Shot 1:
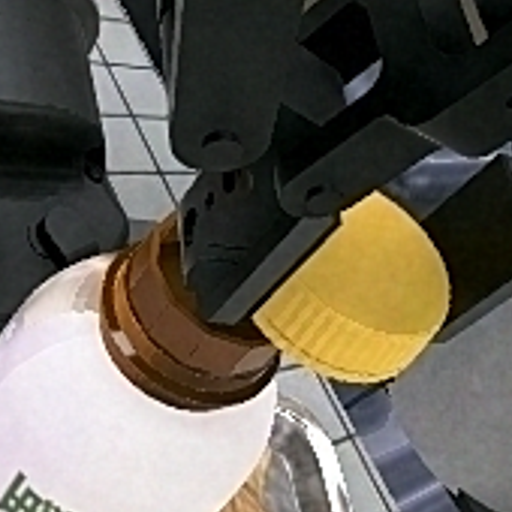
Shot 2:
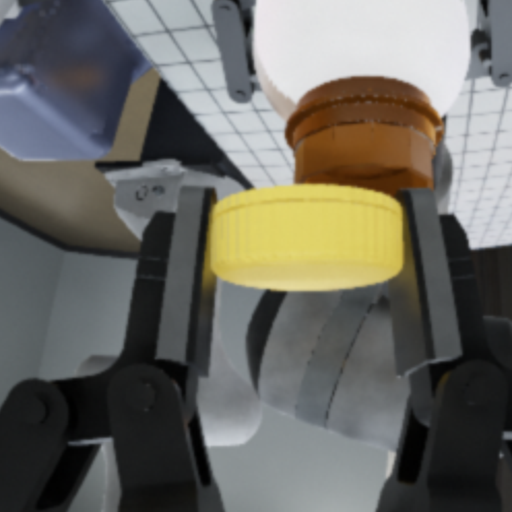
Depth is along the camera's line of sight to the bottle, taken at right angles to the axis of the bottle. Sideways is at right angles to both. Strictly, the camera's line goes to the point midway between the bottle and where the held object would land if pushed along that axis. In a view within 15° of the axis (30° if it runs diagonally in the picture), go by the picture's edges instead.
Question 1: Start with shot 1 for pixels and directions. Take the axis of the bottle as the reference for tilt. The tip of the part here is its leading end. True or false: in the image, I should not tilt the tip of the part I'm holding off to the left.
False

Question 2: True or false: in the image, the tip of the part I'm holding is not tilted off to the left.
True

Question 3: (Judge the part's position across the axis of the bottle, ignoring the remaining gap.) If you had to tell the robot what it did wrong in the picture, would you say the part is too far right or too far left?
I'd say it's too far right.
